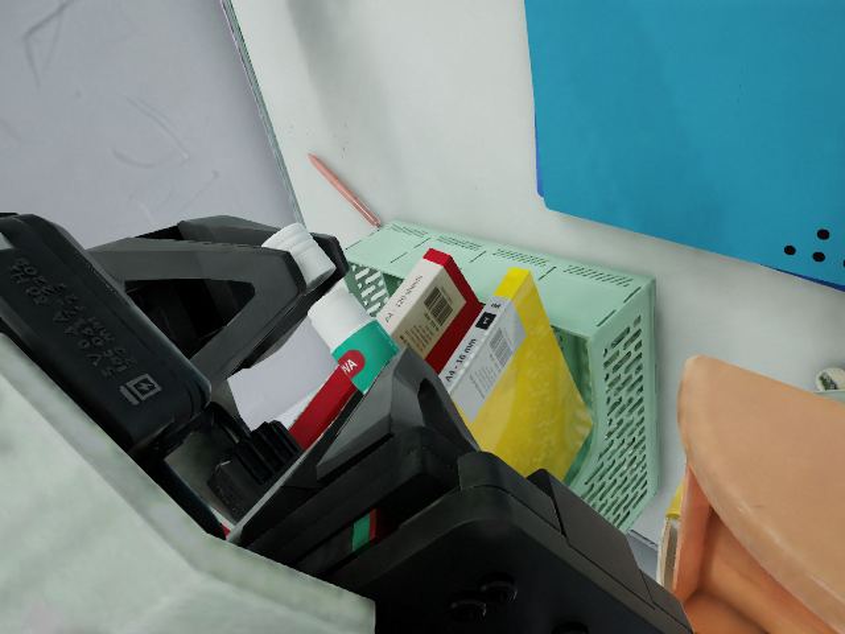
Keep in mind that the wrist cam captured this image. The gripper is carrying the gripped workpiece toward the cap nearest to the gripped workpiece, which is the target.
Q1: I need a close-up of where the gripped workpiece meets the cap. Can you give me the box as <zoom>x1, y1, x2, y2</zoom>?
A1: <zoom>250, 220, 410, 380</zoom>
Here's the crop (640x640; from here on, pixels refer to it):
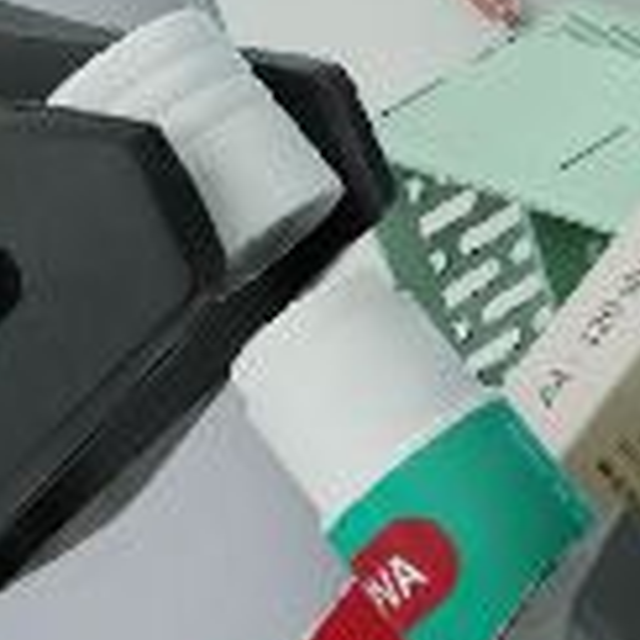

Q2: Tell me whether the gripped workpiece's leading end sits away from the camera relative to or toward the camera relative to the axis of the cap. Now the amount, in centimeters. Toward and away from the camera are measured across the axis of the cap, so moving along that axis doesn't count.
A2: Unclear from this view: somewhere between 1.5 cm toward and 0.2 cm toward. I'd look again from closer, or from another side.

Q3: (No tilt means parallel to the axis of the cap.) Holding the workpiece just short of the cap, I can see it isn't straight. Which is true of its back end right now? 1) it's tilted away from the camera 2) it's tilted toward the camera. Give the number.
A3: 2

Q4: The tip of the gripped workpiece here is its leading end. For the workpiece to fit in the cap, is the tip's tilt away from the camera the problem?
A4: Yes

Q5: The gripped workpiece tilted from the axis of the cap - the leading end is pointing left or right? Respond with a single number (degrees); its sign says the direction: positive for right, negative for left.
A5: +0.3
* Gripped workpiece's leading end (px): (300, 318)
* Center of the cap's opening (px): (255, 256)
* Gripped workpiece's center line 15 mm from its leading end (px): (407, 456)
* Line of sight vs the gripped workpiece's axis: 78.7°
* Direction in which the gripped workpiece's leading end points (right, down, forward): [-0.62, -0.78, 0.07]
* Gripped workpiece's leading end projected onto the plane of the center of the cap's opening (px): (248, 251)
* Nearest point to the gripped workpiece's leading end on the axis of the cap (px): (306, 321)
